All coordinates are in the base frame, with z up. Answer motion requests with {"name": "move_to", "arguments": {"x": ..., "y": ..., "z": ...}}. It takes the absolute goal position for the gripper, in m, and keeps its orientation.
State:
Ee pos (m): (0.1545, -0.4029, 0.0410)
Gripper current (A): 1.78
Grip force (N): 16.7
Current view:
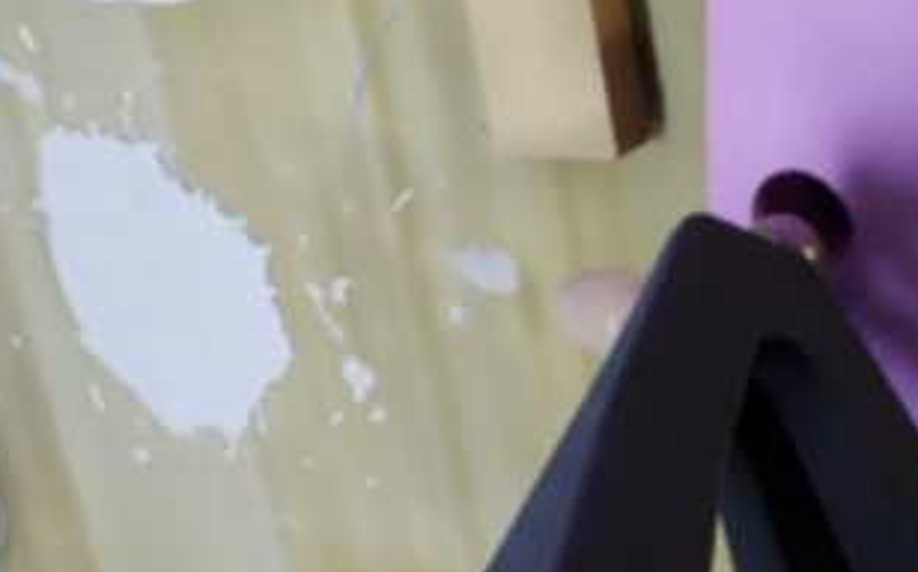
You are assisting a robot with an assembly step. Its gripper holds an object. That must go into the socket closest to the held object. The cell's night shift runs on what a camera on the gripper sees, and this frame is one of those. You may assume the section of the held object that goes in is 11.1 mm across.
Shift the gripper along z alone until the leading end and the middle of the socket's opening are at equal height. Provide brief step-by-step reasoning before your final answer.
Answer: Now at (0.1545, -0.4029, 0.0410)
Move by (0.0000, 0.0000, -0.0028)
x: 0.1545 + 0.0000 = 0.1545
y: -0.4029 + 0.0000 = -0.4029
z: 0.0410 - 0.0028 = 0.0382
Final answer: {"name": "move_to", "arguments": {"x": 0.1545, "y": -0.4029, "z": 0.0382}}
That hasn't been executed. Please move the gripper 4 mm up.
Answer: {"name": "move_to", "arguments": {"x": 0.1545, "y": -0.4029, "z": 0.0450}}
